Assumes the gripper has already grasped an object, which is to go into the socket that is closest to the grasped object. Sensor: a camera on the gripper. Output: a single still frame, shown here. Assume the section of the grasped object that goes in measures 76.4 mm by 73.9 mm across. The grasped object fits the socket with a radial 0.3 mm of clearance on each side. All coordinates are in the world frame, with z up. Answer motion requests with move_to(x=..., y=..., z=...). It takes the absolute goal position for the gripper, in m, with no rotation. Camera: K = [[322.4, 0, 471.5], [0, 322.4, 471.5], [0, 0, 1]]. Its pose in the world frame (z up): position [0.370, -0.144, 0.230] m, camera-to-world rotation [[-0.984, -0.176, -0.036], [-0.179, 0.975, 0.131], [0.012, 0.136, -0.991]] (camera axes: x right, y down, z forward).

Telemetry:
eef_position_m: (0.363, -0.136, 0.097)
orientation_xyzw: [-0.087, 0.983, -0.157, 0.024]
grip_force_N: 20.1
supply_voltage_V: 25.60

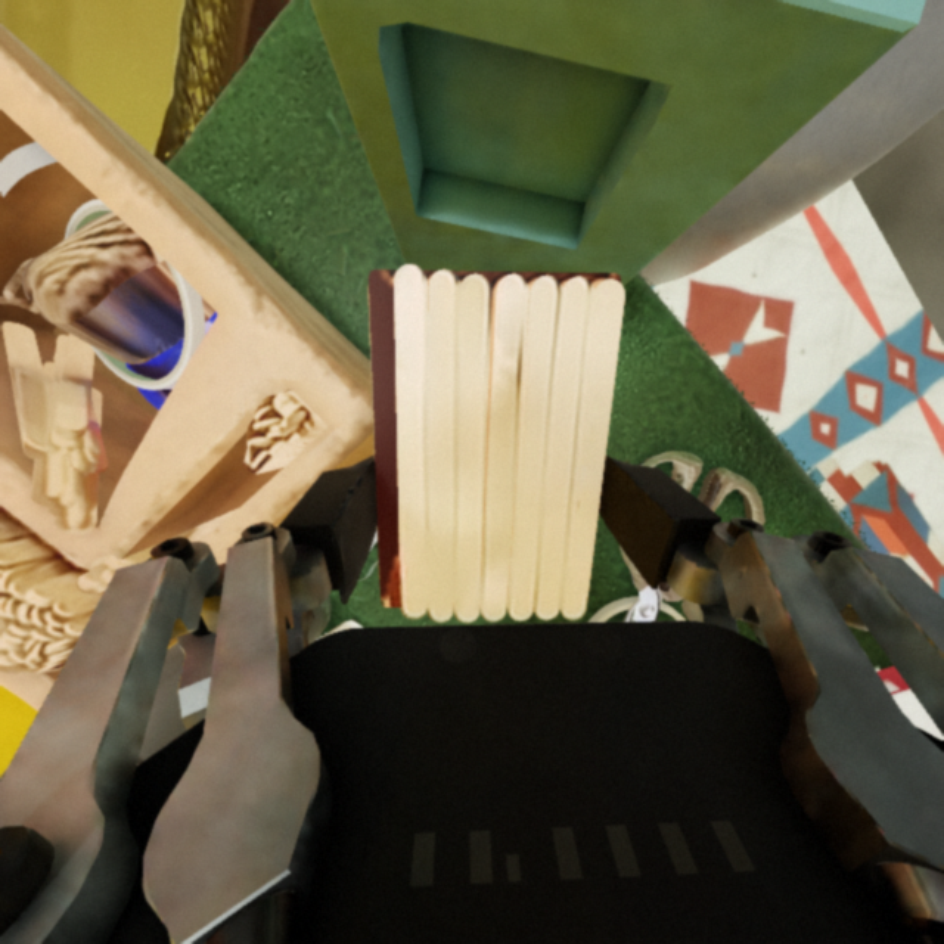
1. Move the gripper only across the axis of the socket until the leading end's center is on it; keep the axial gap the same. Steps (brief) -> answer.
Now at (0.363, -0.136, 0.097)
Move by (0.001, 0.000, 0.004)
x: 0.363 + 0.001 = 0.364
y: -0.136 + 0.000 = -0.136
z: 0.097 + 0.004 = 0.101
Answer: move_to(x=0.364, y=-0.136, z=0.101)
